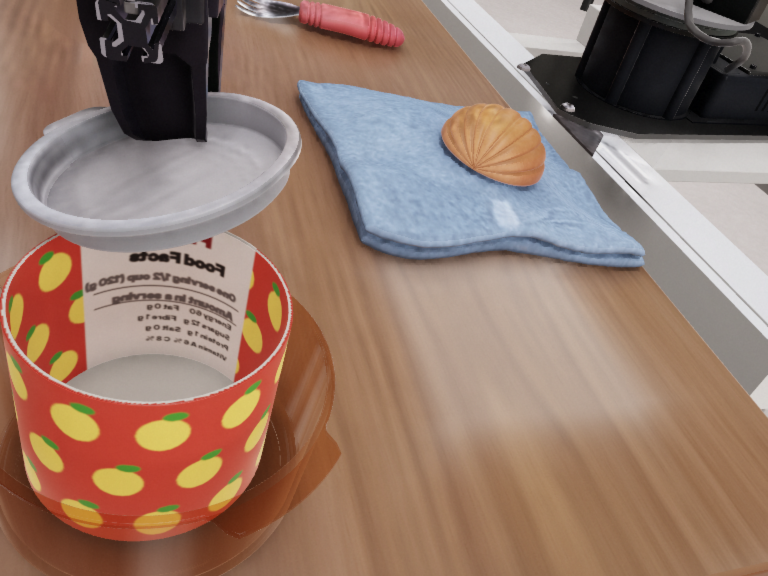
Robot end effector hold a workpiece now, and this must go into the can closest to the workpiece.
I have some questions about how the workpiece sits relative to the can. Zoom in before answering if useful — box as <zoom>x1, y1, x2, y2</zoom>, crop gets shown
<zoom>0, 0, 470, 470</zoom>
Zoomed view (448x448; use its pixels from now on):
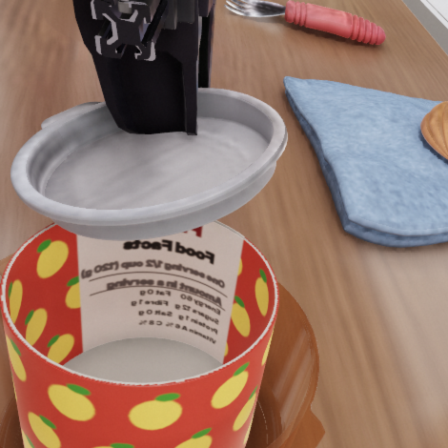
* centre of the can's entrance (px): (150, 282)
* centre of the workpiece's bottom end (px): (163, 173)
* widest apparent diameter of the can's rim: 271 px
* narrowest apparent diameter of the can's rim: 176 px
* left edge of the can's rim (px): (6, 276)
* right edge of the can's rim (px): (275, 287)
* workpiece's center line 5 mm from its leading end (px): (158, 156)
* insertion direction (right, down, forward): [-0.25, 0.74, 0.63]
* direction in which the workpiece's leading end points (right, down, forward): [0.04, 0.76, 0.65]
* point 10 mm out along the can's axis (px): (151, 250)
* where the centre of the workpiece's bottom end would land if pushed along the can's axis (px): (161, 207)

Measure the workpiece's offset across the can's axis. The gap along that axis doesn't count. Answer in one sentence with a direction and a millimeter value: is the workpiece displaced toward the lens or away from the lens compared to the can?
It is displaced 30 mm away from the lens.

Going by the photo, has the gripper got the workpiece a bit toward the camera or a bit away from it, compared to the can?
A bit away from the camera, 30 mm.

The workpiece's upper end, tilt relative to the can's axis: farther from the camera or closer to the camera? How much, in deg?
4° farther

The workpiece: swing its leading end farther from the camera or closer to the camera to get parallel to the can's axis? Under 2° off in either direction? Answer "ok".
farther

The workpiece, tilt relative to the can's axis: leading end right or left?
right

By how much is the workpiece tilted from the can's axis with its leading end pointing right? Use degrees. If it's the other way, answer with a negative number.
+17
